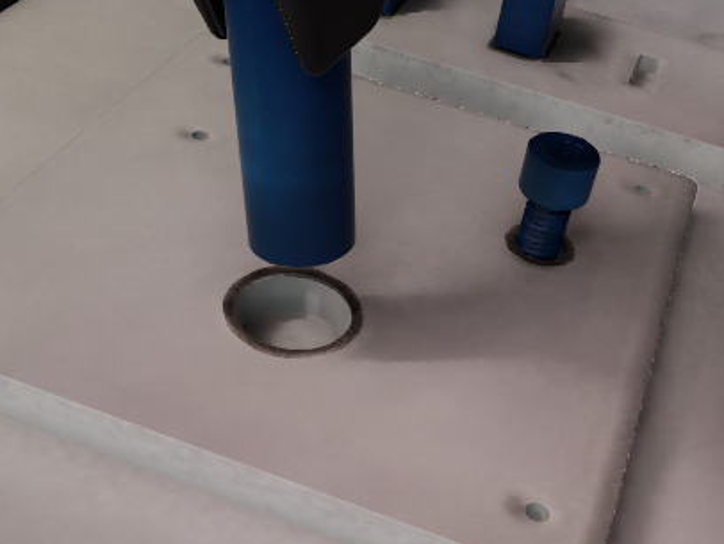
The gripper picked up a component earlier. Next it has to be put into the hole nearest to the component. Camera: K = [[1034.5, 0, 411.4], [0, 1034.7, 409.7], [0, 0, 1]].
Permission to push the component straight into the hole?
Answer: Not yet. Tilt the component's top 7.7 deg right and 6.4 deg to the near side, pivoting on its leading end. Move the component 3 mm to the far side. Then guide it straight in.
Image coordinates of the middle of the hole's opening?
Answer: (294, 310)
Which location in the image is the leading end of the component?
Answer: (302, 241)
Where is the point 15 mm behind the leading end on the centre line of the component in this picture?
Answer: (296, 145)
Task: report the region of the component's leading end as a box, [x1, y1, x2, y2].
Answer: [248, 215, 355, 269]
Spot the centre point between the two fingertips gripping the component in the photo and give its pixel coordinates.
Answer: (293, 28)
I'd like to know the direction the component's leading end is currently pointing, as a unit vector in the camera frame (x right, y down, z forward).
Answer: [-0.01, 0.77, 0.63]
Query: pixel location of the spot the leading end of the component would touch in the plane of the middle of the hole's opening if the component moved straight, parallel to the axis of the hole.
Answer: (294, 323)
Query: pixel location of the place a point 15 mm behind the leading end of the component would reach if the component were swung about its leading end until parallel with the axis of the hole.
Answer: (310, 152)
